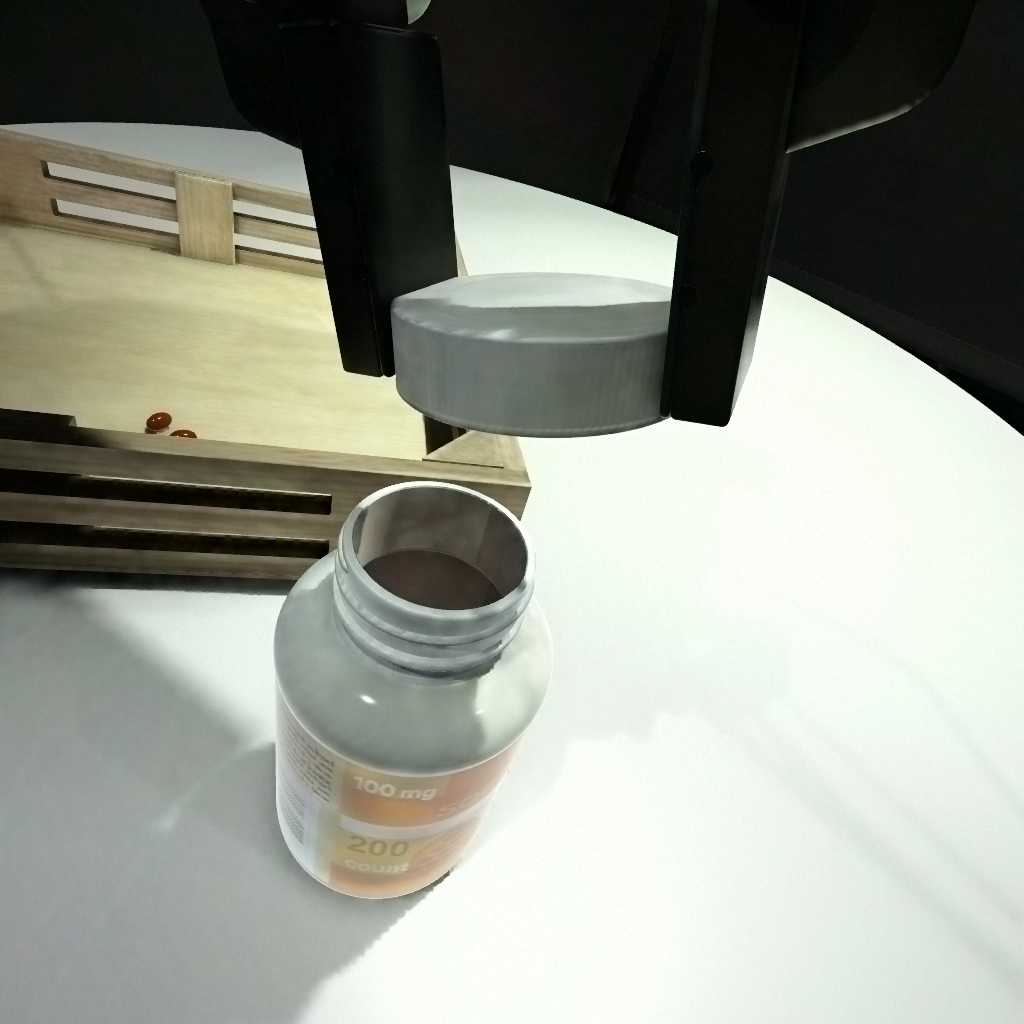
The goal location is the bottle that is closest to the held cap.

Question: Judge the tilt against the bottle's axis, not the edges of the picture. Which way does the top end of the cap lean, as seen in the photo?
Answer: Left

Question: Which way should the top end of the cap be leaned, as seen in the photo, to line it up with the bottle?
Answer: Right

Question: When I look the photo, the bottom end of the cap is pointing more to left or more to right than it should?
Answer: right

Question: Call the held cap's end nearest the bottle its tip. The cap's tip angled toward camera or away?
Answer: toward

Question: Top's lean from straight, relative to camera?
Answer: 7° away from the camera.

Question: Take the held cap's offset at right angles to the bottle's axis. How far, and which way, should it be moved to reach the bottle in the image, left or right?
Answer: 8 mm left

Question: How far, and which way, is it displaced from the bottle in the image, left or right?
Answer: 8 mm right

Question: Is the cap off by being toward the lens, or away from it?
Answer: Toward the lens, 3 mm.
